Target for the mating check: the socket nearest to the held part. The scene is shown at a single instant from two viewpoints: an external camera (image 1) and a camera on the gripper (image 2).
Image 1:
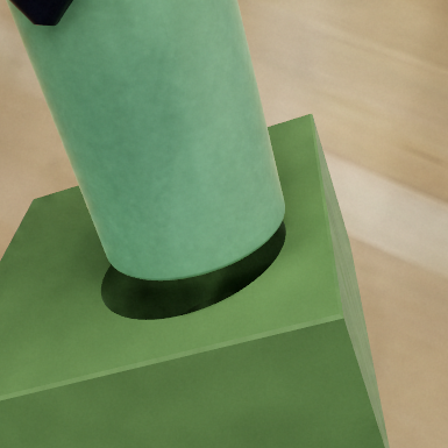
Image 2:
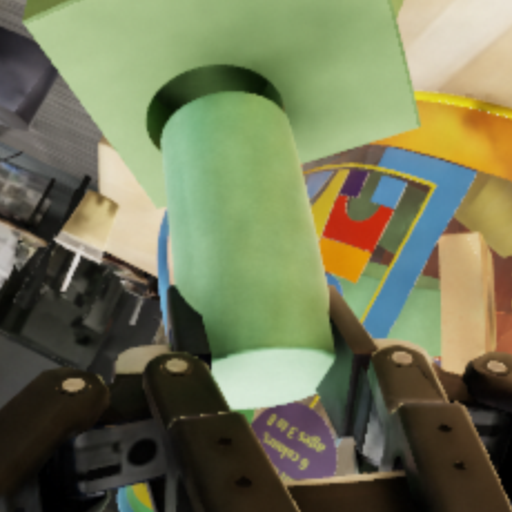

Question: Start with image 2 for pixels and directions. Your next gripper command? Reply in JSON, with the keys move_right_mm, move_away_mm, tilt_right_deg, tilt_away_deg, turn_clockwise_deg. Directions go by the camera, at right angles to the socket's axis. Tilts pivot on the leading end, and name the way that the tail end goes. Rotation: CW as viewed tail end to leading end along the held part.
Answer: {"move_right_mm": -2.2, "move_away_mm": -2.1, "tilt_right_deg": -1, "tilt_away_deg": -5, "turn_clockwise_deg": 0}
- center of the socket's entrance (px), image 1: x=191, y=256
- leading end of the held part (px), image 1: x=195, y=229
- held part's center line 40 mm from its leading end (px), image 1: x=134, y=35
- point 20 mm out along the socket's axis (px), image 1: x=154, y=172
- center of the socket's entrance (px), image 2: x=215, y=120
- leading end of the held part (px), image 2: x=225, y=136
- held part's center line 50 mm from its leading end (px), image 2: x=248, y=292
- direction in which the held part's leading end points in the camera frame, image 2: [-0.02, -0.83, 0.55]
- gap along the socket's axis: 5.0 mm
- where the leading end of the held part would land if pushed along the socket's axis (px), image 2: x=224, y=124
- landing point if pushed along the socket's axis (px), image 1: x=203, y=249
